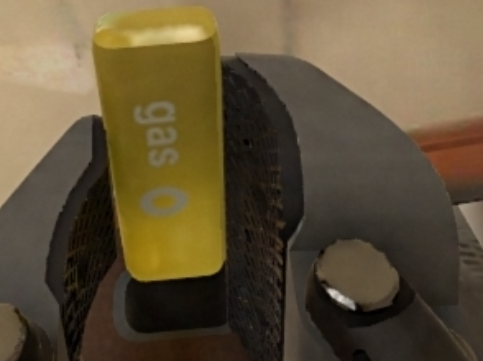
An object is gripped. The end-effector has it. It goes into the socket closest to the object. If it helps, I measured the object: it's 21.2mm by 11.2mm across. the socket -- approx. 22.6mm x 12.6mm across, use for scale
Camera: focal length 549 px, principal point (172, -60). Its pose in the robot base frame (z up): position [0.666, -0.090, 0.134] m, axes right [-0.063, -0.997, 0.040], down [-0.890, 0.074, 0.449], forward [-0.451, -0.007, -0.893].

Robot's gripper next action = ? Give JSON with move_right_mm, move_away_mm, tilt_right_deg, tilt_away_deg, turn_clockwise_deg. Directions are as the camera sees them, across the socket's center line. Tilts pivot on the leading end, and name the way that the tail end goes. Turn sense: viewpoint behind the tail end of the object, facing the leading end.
{"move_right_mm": 0.0, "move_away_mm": -6.6, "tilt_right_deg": 0, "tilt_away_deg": 0, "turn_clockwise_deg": 0}
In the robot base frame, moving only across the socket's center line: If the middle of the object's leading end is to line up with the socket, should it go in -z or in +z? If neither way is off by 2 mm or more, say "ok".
+z
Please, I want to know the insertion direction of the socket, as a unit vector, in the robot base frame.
[-1.00, 0.00, 0.00]
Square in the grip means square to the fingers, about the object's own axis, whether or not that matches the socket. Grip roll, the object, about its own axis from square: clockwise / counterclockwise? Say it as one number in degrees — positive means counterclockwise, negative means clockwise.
0
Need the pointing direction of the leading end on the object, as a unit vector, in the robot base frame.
[-1.00, 0.00, 0.01]
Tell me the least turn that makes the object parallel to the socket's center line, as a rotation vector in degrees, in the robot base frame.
[0, 0, 0]
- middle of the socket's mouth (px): (179, 297)
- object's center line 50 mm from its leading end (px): (159, 75)
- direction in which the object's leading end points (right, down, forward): [0.06, 0.89, 0.44]
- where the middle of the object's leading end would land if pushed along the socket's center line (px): (176, 266)
